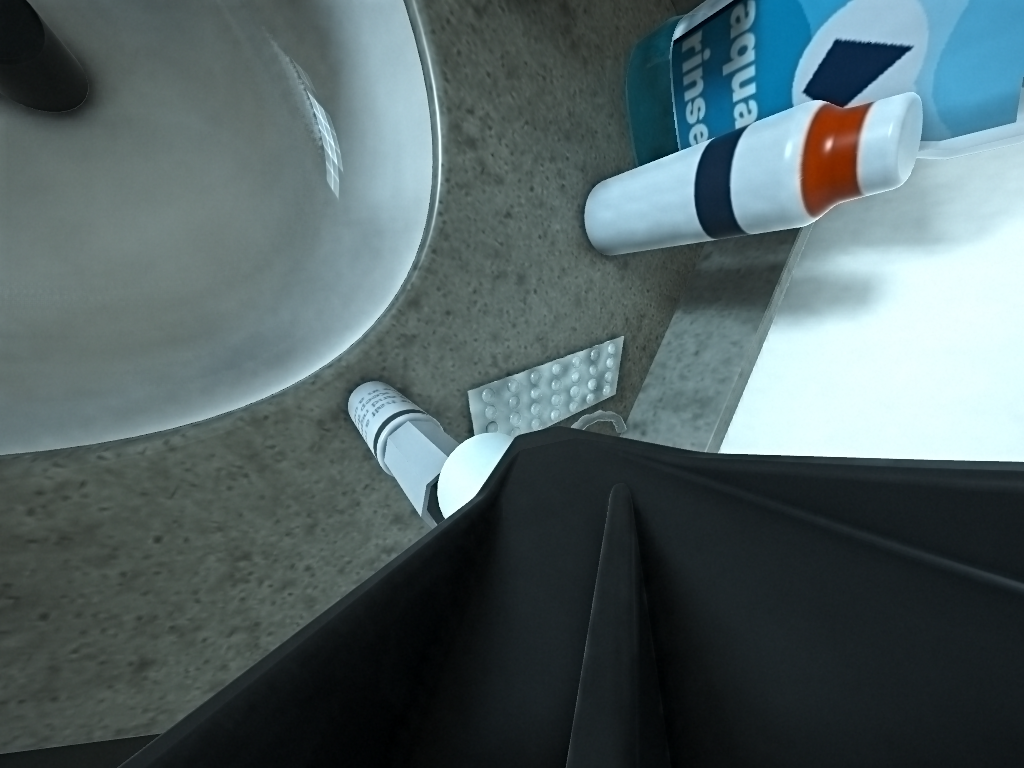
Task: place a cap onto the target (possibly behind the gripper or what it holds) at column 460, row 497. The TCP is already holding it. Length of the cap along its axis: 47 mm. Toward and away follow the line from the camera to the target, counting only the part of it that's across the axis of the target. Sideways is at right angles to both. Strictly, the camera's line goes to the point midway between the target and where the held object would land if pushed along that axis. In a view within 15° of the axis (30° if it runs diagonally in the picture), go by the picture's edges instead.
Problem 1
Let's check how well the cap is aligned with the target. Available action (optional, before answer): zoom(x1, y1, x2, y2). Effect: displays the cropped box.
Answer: zoom(400, 370, 590, 560)
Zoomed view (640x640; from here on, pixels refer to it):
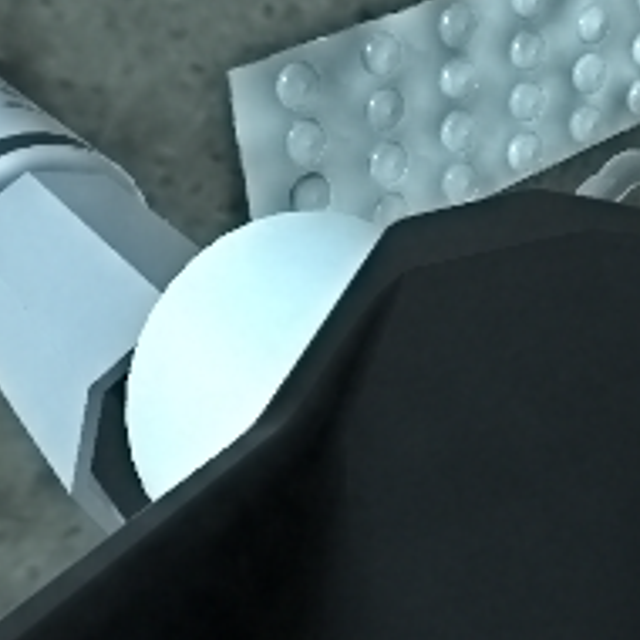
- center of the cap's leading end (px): (283, 372)
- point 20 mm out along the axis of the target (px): (315, 550)
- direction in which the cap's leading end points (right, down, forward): [-0.49, -0.10, 0.86]
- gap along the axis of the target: 4 mm
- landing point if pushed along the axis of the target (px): (262, 354)

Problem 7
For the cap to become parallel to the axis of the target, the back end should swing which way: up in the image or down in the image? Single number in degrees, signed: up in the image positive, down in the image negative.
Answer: -1.2

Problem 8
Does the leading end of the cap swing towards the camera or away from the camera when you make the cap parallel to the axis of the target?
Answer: towards

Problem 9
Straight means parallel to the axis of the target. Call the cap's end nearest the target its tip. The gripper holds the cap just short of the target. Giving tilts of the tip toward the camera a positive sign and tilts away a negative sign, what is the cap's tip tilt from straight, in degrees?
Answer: -6.0°
